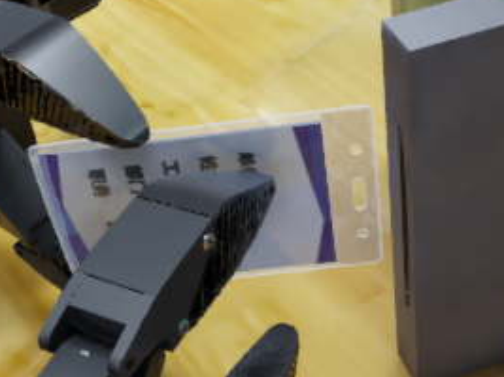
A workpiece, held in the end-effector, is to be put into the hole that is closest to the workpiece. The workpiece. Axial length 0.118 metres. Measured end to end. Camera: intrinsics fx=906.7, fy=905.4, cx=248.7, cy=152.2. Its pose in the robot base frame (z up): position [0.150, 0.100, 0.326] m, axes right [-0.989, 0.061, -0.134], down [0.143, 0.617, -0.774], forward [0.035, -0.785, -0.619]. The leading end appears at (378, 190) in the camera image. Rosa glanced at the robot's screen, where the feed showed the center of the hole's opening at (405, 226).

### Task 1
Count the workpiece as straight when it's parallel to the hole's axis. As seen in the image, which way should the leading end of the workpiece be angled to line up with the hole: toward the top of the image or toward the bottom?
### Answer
top

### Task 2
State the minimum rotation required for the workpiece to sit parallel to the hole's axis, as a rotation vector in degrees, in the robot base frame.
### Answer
[0, 0, 16]

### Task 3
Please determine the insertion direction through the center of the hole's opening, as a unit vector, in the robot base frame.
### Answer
[-0.97, -0.23, 0.00]

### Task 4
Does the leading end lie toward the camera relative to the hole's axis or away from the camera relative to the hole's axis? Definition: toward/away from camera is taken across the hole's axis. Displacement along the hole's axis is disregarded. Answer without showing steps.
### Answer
Toward

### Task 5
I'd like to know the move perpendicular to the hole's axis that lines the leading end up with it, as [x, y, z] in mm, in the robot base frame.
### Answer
[-0.4, 1.7, -19.8]

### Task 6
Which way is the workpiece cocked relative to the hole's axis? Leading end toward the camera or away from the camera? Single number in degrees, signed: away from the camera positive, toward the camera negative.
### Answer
-11

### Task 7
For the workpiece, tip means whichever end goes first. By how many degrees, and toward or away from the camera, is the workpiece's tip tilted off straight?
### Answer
11 degrees, toward the camera.

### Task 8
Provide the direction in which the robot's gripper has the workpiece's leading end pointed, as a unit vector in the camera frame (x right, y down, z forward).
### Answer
[0.99, -0.12, -0.07]

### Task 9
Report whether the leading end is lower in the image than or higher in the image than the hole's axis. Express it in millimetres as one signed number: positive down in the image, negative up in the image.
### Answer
-15

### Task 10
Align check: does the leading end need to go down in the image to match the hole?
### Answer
Yes

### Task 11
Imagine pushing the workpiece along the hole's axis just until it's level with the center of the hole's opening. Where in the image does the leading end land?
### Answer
(401, 183)

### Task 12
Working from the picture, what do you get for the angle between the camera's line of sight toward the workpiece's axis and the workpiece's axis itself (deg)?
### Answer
86°

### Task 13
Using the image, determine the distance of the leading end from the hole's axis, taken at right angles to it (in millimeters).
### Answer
20 mm
